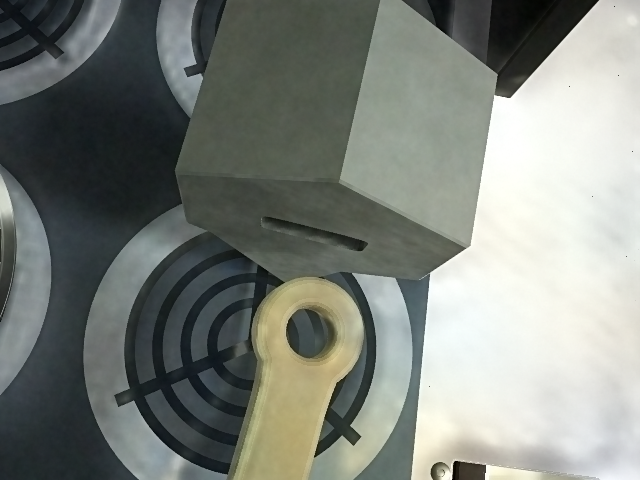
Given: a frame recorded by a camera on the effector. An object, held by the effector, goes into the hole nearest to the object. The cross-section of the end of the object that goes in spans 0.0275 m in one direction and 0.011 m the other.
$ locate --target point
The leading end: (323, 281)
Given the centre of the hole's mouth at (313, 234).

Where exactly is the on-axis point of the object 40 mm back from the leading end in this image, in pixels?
(276, 437)

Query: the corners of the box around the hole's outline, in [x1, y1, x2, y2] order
[259, 214, 370, 252]

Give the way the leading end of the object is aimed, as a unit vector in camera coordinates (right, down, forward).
[0.28, -0.93, 0.26]

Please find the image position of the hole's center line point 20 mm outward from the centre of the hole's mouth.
(296, 307)

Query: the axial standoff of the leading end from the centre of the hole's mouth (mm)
12 mm

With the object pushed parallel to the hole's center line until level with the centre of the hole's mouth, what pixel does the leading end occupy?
(332, 238)

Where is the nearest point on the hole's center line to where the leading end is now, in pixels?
(303, 276)

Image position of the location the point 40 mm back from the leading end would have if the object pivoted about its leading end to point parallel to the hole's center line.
(287, 439)

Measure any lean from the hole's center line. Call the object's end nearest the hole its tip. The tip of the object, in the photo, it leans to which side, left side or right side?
right

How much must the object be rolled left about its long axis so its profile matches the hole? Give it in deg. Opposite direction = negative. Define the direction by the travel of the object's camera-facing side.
+9
